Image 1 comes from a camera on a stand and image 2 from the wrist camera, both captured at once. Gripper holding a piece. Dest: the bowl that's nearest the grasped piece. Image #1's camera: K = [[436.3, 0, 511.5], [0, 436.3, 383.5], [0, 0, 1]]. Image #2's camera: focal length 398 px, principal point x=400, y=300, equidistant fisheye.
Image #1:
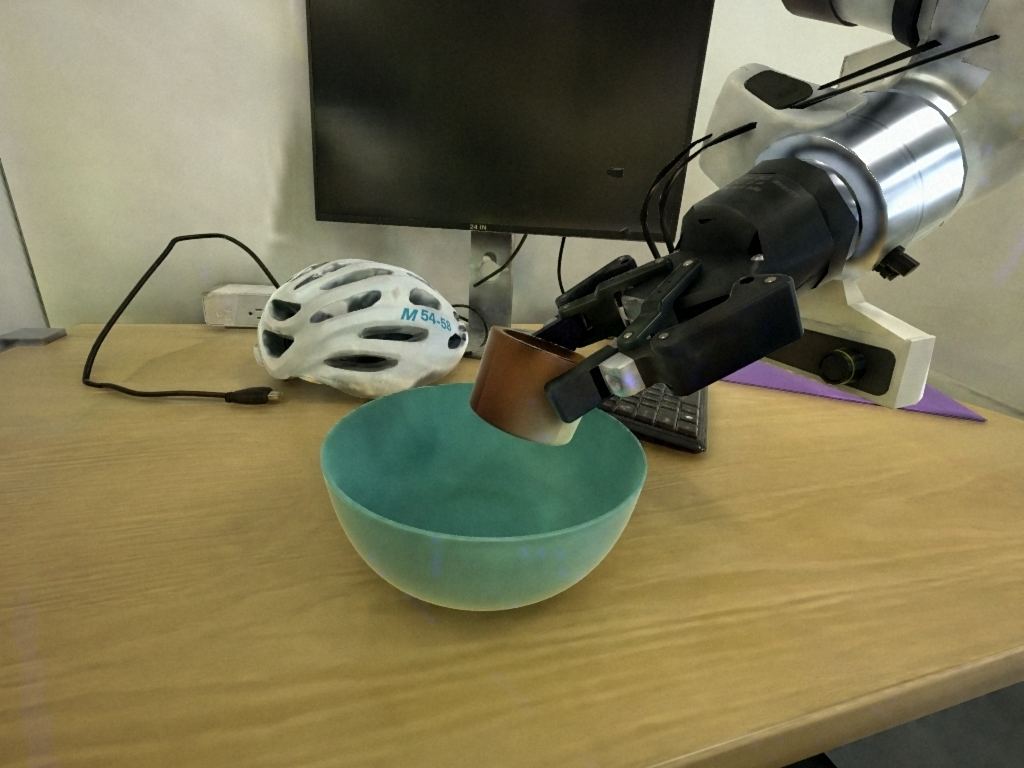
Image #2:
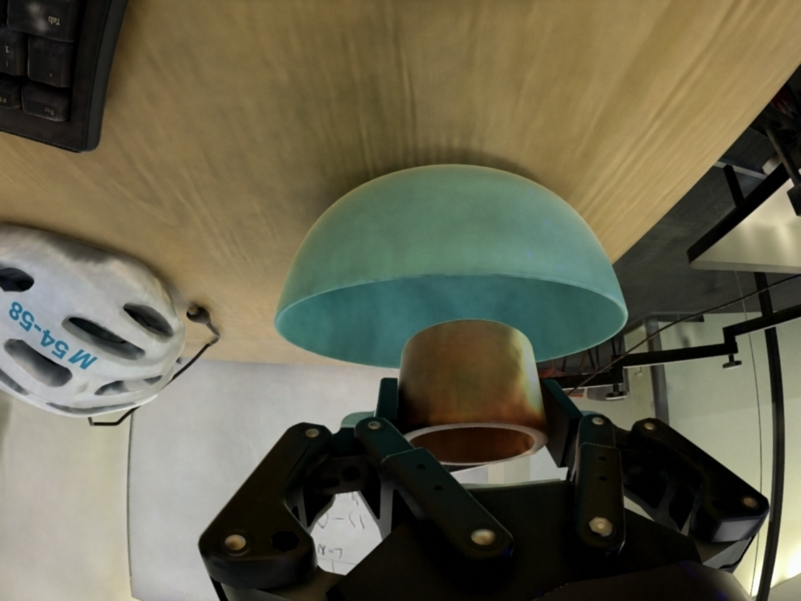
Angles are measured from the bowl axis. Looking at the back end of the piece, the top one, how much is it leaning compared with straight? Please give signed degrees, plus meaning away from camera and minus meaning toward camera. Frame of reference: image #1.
+7°

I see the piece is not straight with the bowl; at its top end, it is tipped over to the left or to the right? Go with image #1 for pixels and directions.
It is tipped to the right.

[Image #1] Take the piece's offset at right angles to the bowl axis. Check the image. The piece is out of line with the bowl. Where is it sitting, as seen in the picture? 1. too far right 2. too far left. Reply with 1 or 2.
1

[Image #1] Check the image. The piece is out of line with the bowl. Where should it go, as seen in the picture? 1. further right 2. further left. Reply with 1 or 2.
2
